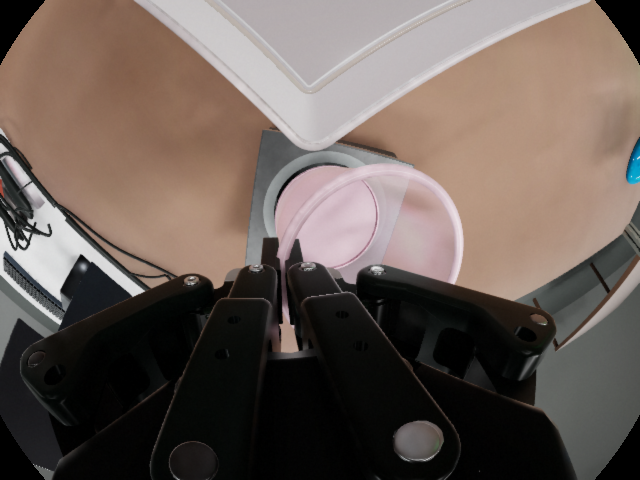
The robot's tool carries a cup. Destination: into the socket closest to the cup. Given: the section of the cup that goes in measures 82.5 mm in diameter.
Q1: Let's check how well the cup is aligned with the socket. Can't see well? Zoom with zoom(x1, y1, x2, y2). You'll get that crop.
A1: zoom(180, 60, 440, 320)
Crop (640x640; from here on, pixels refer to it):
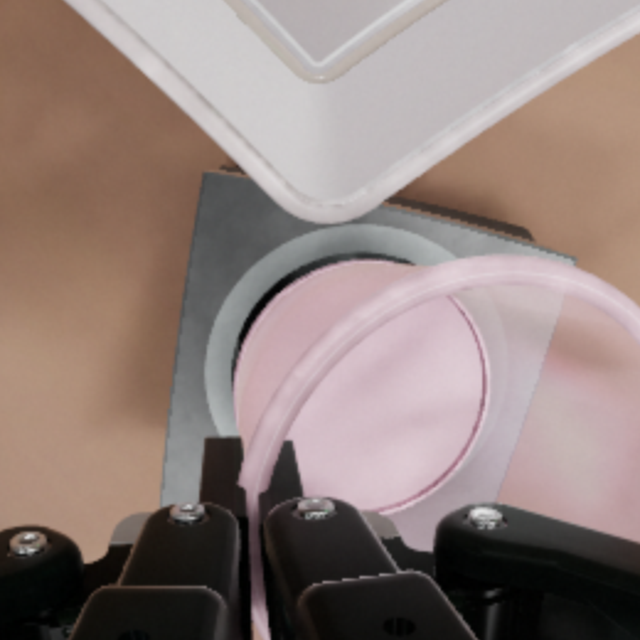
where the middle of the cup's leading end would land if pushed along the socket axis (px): (362, 381)
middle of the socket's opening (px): (359, 380)
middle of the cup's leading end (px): (365, 392)
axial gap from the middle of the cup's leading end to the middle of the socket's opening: 10.6 mm
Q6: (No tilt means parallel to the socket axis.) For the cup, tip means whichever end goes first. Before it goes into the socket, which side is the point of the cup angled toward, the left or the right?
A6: It's angled toward the left.
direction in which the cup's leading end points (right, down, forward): [-0.22, -0.31, 0.93]
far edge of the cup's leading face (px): (398, 505)
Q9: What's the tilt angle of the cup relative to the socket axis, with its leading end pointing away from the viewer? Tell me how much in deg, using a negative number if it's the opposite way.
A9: 5
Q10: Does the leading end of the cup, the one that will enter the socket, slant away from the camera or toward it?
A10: away
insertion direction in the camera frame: [-0.07, -0.43, 0.90]
